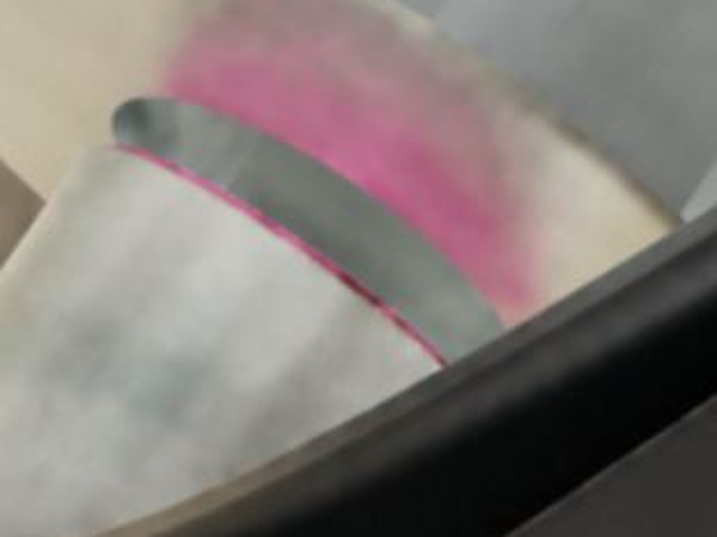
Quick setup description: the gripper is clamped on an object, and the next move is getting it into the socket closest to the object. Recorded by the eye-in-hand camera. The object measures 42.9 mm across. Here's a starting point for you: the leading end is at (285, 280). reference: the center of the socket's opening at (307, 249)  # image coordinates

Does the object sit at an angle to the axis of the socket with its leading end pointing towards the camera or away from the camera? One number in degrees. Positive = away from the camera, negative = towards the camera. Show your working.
If it were straight, the object would be seen about 74° from end-on
It's seen about 81° from end-on
Its tail end leans 81 - 74 = 7° away from the camera, so its leading end points towards the camera
Final answer: -7
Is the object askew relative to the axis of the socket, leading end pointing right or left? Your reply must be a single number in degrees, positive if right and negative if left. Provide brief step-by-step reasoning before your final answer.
Leading end at (285, 280)
20 mm back along its center line: (157, 461)
If it were straight, that would be at (162, 462)
The difference has a component of 5.5 px left
At about 11.03 px/mm, that's 5.5 / 11.03 = 0.5 mm
Its tail end leans asin(0.5 / 20) = 1° that way, so its leading end points right
Final answer: 1
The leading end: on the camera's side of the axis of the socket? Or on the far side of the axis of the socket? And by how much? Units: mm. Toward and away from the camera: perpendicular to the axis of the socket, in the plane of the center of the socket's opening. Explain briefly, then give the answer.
Leading end at (285, 280), socket at (307, 249)
Gap along the axis ≈ 4.6 mm
Pushed straight in, it lands at (313, 239)
Its miss has a component of 12.1 px towards the camera
Scale that way ≈ 3.28 px/mm
Offset = 12.1 / 3.28 = 3.7 mm
Final answer: camera's side, 3.7 mm
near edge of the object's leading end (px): (310, 241)
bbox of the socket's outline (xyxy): [111, 98, 515, 385]
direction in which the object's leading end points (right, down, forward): [0.58, -0.81, -0.06]
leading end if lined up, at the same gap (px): (280, 289)
